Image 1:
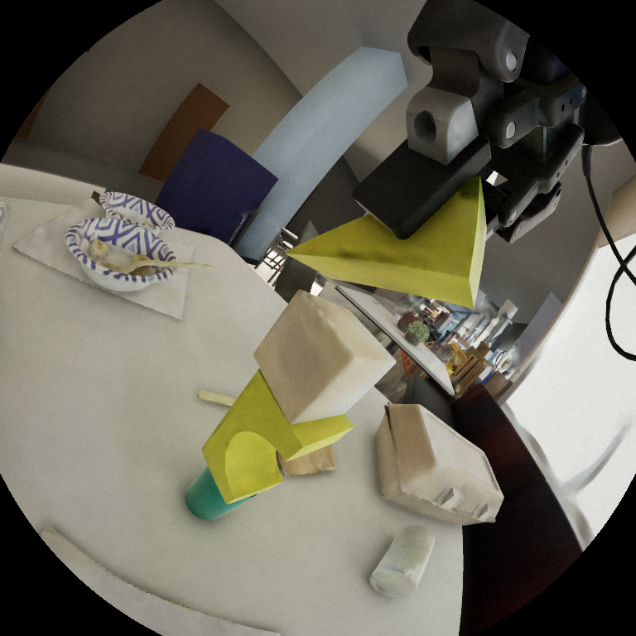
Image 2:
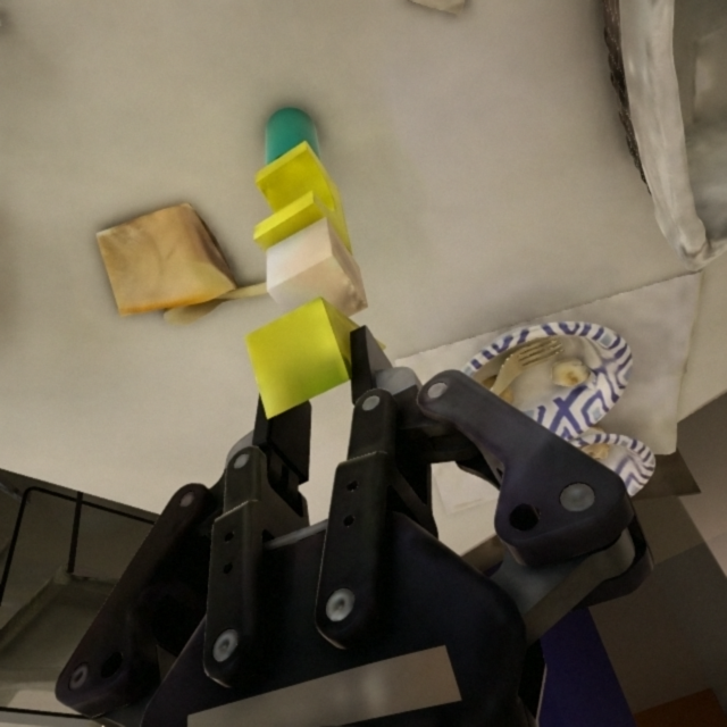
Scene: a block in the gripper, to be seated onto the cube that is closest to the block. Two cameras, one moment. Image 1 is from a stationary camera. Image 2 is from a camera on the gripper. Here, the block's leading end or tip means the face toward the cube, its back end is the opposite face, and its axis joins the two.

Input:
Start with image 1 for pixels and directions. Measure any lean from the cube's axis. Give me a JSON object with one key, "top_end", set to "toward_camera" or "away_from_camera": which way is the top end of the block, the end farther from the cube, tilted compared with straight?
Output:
{"top_end": "away_from_camera"}
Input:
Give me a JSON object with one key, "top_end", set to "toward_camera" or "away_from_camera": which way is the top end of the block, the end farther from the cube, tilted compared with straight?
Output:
{"top_end": "away_from_camera"}
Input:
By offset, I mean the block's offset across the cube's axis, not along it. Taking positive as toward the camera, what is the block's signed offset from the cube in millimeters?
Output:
-5.8 mm
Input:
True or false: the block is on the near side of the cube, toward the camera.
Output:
False
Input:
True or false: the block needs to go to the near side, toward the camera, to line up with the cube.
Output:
True
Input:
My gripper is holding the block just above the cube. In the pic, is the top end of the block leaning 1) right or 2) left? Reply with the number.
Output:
2
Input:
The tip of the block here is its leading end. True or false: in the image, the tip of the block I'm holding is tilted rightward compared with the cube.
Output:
True
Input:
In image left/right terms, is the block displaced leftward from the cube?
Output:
Yes
